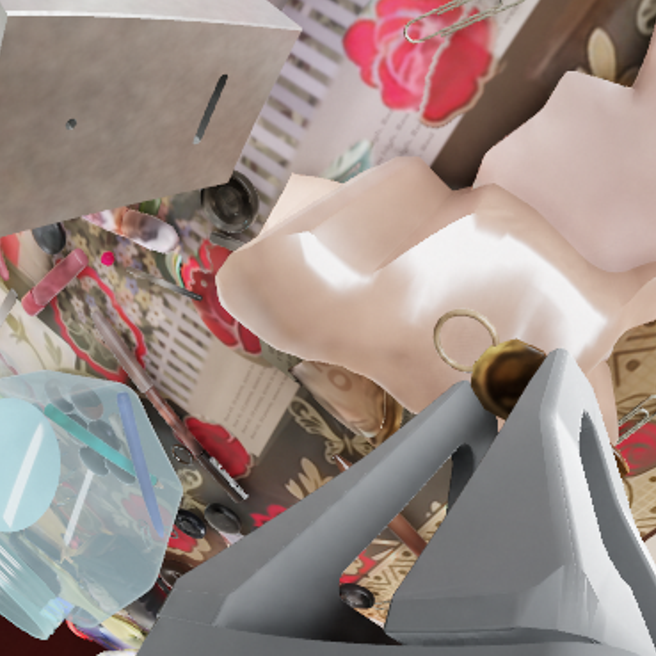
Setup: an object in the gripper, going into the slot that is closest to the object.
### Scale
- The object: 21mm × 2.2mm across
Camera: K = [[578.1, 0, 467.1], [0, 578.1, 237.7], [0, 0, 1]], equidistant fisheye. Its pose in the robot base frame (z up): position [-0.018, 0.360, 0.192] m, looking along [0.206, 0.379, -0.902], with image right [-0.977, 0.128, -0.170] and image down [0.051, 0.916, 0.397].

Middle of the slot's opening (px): x=209, y=110
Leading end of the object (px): x=439, y=318
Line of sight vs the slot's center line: 53.1°
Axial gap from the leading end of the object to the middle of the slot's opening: 79.2 mm
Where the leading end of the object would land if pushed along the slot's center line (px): x=217, y=107
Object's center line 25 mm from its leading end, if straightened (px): x=525, y=394
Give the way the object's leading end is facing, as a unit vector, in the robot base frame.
[0.73, -0.65, -0.21]
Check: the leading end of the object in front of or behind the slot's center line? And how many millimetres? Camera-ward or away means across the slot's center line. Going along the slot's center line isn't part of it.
1.8 mm behind
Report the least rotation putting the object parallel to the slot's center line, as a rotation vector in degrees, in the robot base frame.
[3, 3, 1]
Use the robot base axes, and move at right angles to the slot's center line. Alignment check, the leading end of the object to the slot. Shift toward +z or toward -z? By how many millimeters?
2.5 mm +z
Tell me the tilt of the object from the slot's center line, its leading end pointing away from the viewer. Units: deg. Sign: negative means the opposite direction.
-3.9
